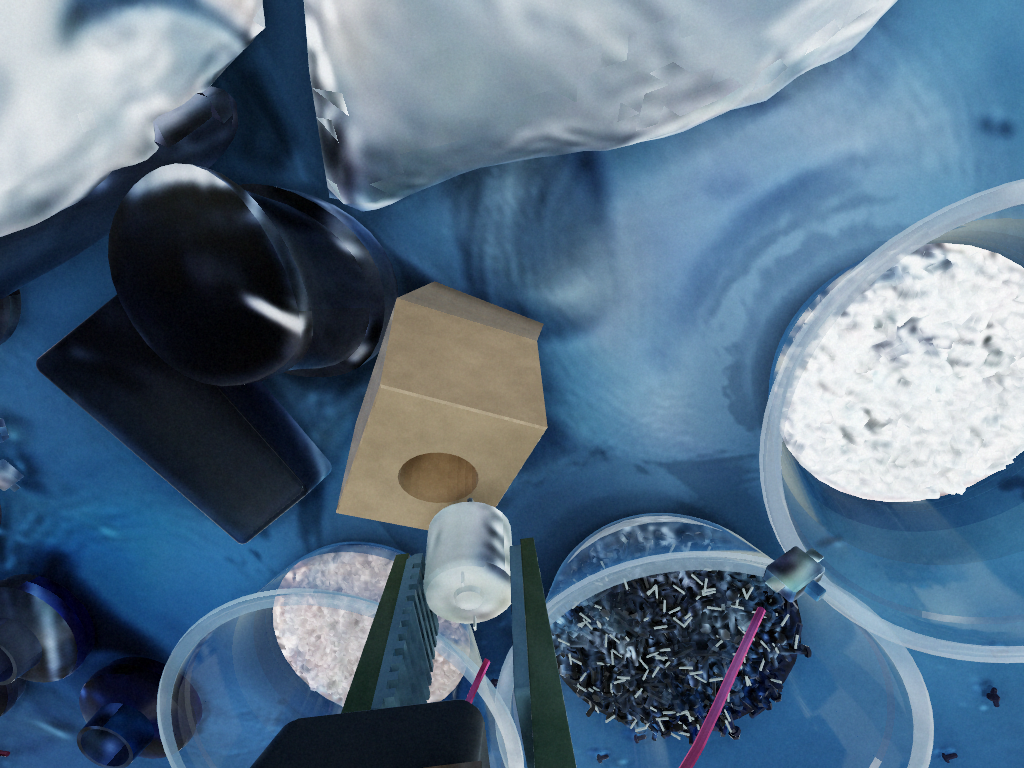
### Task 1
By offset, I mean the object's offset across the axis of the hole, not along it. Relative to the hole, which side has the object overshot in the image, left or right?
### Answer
Right
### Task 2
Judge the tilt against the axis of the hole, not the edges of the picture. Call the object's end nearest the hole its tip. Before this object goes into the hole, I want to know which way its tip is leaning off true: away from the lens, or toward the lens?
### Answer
Away from the lens
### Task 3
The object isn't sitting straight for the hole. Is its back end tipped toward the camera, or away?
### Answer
Toward
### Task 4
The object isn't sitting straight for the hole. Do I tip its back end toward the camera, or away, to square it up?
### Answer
Away
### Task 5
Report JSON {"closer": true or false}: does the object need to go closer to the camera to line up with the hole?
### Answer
{"closer": true}
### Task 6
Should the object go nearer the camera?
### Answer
Yes
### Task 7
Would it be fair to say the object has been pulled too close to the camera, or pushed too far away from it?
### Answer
pushed
